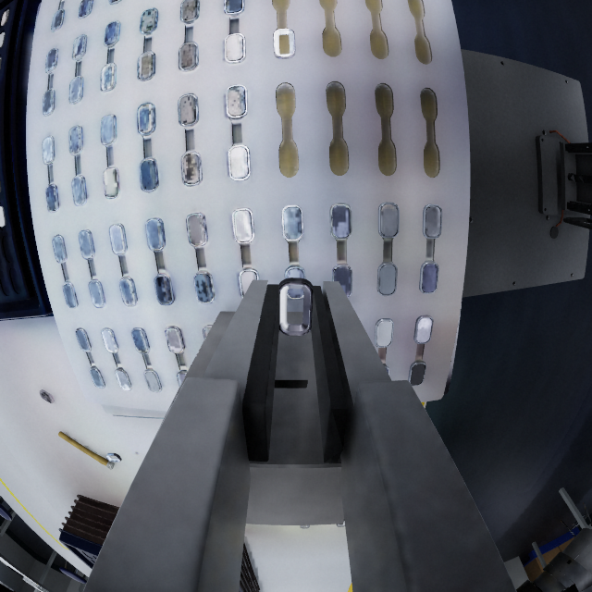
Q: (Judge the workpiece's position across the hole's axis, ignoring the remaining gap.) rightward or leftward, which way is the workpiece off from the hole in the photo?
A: rightward

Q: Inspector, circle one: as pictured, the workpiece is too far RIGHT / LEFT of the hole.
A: Right
